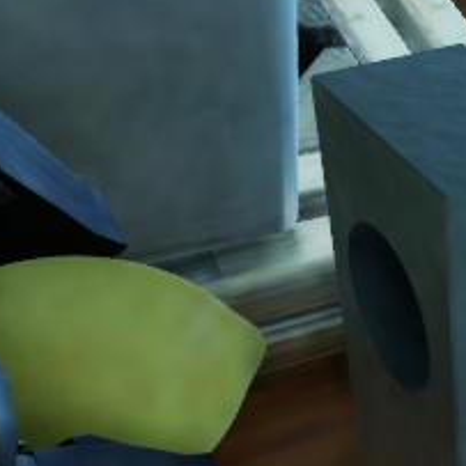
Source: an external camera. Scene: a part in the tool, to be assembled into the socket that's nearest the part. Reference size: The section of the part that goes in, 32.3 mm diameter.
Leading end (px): (263, 341)
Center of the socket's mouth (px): (387, 309)
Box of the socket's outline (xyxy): [348, 221, 429, 394]
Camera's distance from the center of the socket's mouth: 19.3 cm
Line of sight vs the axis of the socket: 72°
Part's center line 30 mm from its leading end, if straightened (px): (83, 402)
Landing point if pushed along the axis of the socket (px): (383, 301)
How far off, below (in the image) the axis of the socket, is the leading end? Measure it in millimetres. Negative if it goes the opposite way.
-2
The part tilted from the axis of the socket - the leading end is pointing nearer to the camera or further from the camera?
Further
